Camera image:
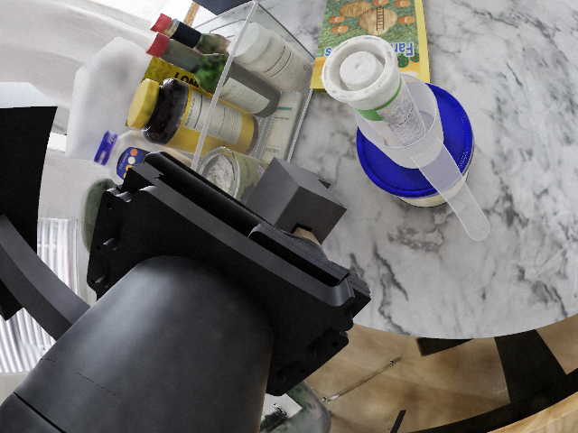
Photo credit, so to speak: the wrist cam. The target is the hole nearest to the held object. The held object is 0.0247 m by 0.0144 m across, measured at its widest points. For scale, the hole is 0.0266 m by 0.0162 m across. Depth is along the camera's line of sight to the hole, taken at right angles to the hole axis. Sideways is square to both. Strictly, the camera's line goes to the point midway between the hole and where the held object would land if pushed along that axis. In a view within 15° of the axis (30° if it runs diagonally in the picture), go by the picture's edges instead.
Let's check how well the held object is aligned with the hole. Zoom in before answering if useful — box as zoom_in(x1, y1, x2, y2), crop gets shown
zoom_in(250, 190, 350, 290)
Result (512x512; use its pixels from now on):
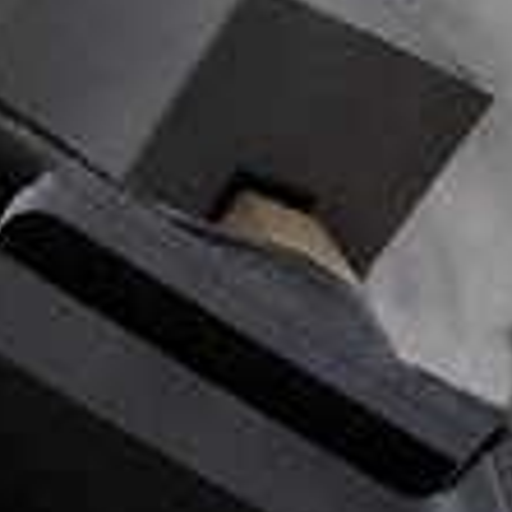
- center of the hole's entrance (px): (231, 252)
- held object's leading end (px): (234, 266)
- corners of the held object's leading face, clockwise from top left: (243, 188), (316, 217), (227, 339), (153, 315)
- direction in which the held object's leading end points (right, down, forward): [-0.32, -0.52, 0.79]
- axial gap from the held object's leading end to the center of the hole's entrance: 1 mm
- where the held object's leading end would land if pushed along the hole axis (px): (231, 260)

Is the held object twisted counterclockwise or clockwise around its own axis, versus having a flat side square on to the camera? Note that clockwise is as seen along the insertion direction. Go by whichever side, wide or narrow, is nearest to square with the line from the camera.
counterclockwise

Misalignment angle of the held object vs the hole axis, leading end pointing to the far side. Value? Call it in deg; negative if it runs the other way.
3

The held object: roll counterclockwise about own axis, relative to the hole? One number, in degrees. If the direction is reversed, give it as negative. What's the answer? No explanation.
-1

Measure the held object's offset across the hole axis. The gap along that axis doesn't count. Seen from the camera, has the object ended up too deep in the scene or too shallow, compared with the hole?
Too deep

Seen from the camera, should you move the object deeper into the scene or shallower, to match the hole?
Shallower
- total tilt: 3°
